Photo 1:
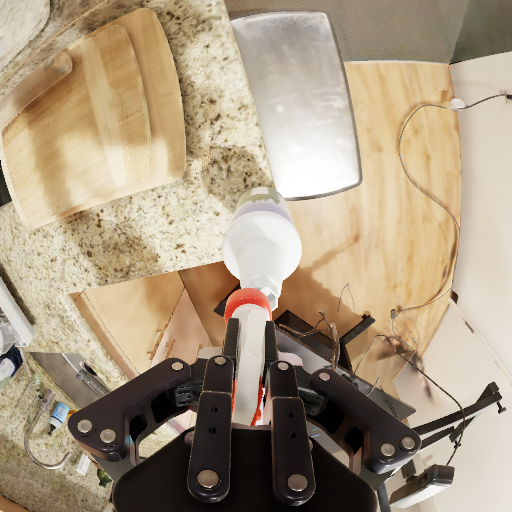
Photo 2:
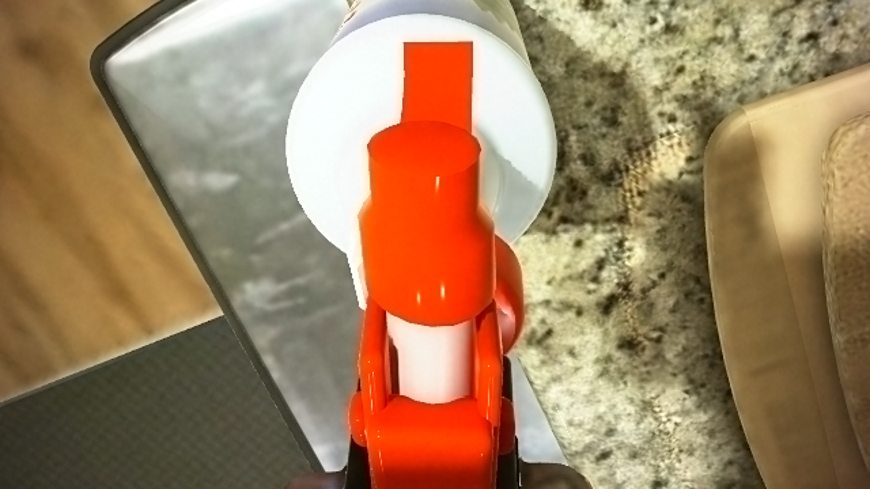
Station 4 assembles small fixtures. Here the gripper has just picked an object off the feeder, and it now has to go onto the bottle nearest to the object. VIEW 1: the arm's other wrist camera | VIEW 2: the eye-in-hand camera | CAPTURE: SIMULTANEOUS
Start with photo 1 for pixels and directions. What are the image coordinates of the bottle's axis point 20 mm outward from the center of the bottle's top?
(260, 318)
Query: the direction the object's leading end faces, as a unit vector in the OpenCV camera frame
[-0.03, -0.26, 0.97]
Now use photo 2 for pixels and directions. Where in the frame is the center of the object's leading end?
(448, 280)
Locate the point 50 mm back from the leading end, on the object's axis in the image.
(441, 453)
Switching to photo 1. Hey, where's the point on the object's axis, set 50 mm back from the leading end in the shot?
(248, 347)
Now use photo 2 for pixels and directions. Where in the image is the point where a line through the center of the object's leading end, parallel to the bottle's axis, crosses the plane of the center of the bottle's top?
(448, 267)
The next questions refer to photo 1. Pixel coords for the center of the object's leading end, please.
(248, 308)
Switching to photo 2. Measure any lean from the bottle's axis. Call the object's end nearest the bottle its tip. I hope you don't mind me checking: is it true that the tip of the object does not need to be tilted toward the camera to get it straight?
Yes
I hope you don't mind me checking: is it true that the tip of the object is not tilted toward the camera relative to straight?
No
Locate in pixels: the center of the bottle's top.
(409, 278)
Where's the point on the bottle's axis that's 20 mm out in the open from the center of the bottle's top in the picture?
(405, 321)
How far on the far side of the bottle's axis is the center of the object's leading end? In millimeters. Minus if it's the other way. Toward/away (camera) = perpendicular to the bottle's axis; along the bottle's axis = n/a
-3.4
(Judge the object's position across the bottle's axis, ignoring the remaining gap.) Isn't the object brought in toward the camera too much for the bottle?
Yes
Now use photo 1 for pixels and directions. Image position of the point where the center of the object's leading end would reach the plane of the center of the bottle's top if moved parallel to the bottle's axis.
(248, 302)
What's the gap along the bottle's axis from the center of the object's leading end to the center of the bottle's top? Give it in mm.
6.7 mm
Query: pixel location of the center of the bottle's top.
(260, 301)
